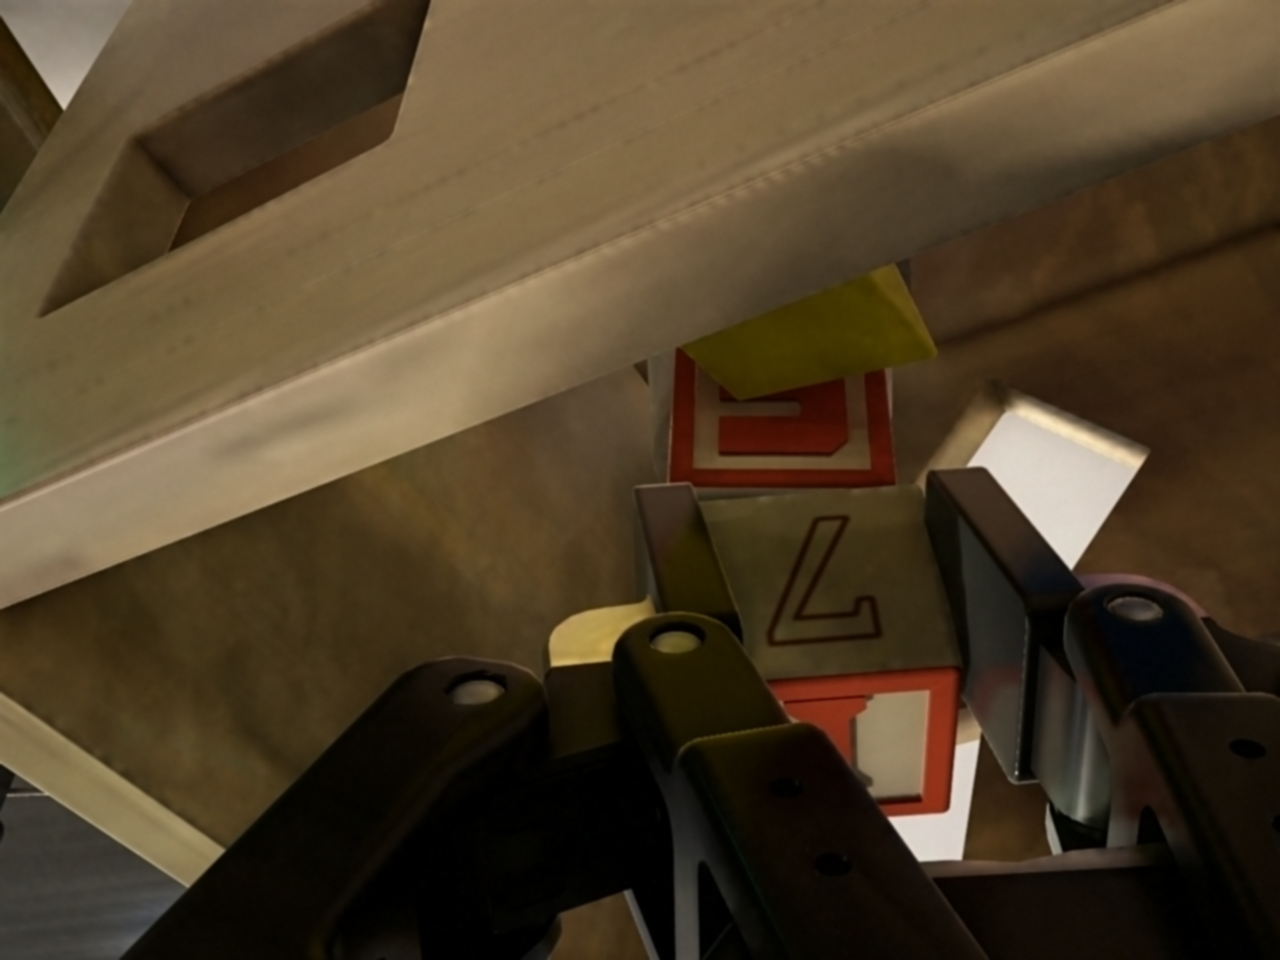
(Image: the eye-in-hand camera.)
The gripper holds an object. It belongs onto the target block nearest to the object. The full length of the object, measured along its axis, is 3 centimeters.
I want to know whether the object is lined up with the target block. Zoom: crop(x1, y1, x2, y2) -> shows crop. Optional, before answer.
crop(500, 330, 1020, 850)
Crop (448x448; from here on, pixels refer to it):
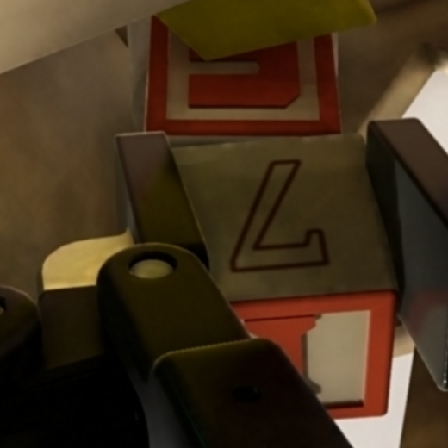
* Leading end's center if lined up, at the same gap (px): (241, 214)
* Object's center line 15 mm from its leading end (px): (273, 280)
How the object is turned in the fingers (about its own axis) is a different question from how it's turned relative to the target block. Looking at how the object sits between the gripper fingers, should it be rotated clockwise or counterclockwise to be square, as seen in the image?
Clockwise
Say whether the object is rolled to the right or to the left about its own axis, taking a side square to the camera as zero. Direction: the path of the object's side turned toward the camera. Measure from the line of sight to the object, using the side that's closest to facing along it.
Right
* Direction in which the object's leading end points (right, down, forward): [-0.02, -0.69, 0.72]
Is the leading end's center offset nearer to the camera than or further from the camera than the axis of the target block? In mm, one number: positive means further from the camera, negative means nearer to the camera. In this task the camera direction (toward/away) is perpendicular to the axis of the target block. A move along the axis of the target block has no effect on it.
-2
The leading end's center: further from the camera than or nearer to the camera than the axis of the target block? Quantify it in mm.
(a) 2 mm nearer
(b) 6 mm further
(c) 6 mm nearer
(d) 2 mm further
a
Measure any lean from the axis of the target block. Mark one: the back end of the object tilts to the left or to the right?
right
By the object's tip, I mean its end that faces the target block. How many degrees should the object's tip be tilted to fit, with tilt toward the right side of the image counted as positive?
4°
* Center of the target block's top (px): (240, 200)
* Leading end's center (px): (263, 205)
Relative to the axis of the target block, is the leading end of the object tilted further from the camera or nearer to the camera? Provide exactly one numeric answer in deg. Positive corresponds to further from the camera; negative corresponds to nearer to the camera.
1
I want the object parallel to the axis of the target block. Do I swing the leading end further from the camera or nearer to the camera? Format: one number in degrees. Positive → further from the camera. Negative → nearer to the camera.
-1
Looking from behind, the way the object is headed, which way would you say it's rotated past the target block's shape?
Counterclockwise.
